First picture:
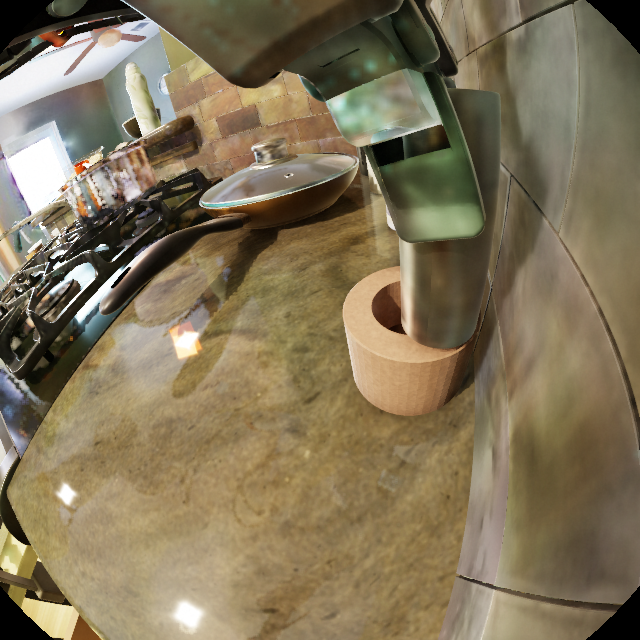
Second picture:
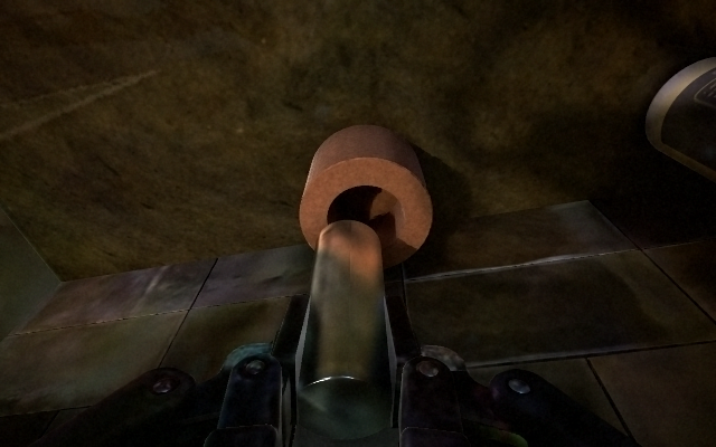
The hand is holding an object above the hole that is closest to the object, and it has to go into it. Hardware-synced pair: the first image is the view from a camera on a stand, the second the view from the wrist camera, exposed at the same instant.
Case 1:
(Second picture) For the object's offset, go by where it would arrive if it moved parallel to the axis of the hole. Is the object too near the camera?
No

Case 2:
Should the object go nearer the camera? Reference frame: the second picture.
Yes

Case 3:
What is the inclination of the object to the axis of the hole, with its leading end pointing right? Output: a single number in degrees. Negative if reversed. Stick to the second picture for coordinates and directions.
0
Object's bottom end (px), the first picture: [438, 320]
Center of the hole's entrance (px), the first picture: [412, 304]
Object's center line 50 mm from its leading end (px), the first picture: [446, 189]
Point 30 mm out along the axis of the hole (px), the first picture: [412, 239]
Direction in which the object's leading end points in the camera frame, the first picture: [0.19, 0.72, 0.67]
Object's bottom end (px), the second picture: [348, 246]
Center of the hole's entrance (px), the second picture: [366, 220]
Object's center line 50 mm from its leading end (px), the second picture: [345, 332]
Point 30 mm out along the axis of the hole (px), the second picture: [366, 263]
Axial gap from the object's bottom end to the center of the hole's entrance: 2.0 mm
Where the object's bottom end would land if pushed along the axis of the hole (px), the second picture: [348, 243]
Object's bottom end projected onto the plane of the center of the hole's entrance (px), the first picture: [438, 324]
